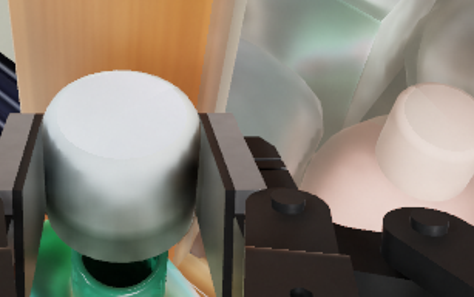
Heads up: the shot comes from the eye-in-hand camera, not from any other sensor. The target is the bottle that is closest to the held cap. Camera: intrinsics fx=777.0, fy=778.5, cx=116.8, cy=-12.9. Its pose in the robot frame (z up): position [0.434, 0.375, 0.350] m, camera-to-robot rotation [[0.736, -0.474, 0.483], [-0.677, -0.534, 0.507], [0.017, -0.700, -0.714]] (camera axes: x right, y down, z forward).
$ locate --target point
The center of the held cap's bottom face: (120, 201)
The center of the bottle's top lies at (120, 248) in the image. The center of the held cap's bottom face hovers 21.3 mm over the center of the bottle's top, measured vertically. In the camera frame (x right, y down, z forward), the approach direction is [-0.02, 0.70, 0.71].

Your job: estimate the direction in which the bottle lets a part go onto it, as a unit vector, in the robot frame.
[0.00, 0.00, -1.00]

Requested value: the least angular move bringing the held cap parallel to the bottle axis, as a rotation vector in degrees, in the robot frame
[11, -9, 0]

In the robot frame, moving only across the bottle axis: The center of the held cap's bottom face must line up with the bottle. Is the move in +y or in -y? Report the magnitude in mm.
0.3 mm -y

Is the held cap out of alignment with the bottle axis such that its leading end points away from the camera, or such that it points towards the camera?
Towards

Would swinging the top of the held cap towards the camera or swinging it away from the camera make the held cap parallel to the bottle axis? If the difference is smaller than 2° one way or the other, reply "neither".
Towards
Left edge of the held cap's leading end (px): (46, 198)
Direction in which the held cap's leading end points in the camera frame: [-0.01, 0.85, 0.52]
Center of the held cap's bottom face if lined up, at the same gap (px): (122, 201)
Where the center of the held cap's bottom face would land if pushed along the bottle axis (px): (118, 248)
